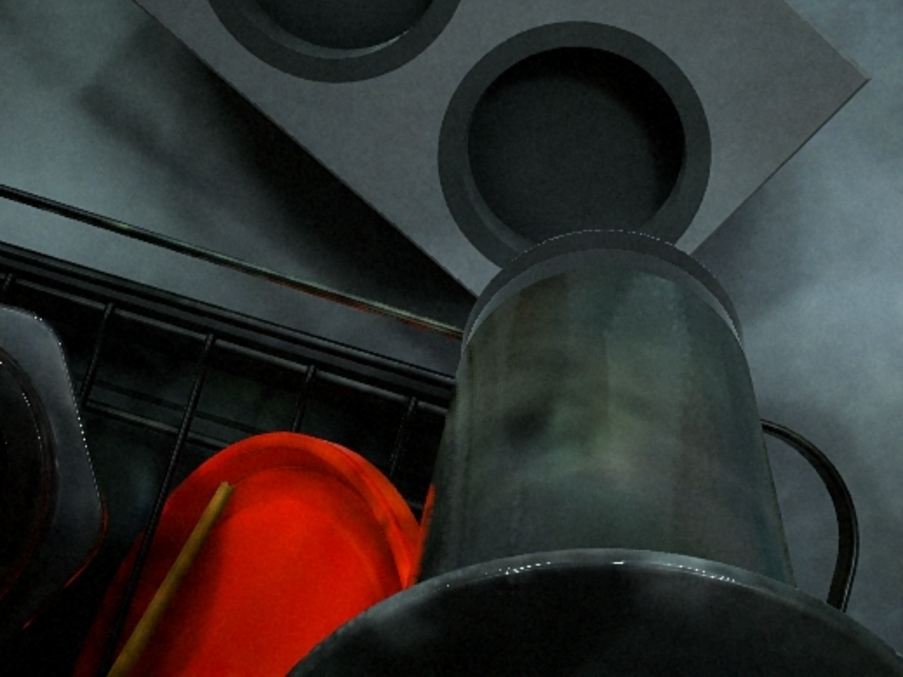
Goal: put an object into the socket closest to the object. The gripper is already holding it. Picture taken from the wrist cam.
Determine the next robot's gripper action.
Swing the object's back end 4 degrees towards the camera, pivoting on its leading end. Shift the object 9.7 mm left and 20.4 mm towards the camera. Then guide it straight in.
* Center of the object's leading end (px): [601, 359]
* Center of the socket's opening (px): [573, 159]
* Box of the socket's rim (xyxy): [461, 46, 686, 265]
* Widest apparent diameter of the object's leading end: 283 px
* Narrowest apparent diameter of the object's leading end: 251 px
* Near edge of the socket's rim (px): [581, 45]
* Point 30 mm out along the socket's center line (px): [568, 191]
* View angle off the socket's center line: 14 degrees
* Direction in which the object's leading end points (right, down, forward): [0.06, -0.38, 0.92]

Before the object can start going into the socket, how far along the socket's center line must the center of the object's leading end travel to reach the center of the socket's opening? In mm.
Can't tell exactly when looking along the axis: probably 67 to 100 mm. A look from the side would settle it.
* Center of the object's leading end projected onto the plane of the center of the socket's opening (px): [605, 240]
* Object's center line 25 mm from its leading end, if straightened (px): [600, 414]
